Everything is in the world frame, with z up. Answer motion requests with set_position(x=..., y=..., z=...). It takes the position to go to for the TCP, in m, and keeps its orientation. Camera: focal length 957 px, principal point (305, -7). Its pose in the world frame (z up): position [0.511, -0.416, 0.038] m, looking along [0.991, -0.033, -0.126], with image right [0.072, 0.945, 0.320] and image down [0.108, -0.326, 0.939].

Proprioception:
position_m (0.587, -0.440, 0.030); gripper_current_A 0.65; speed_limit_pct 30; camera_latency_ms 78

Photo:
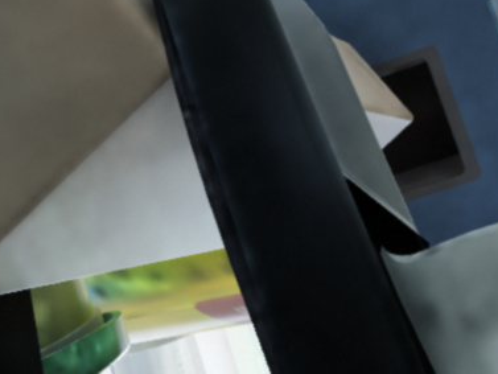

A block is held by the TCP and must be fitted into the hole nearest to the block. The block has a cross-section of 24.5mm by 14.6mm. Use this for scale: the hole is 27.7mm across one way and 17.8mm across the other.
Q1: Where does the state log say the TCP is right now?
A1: (0.587, -0.440, 0.030)

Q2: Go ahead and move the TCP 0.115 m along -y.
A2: set_position(x=0.587, y=-0.555, z=0.030)
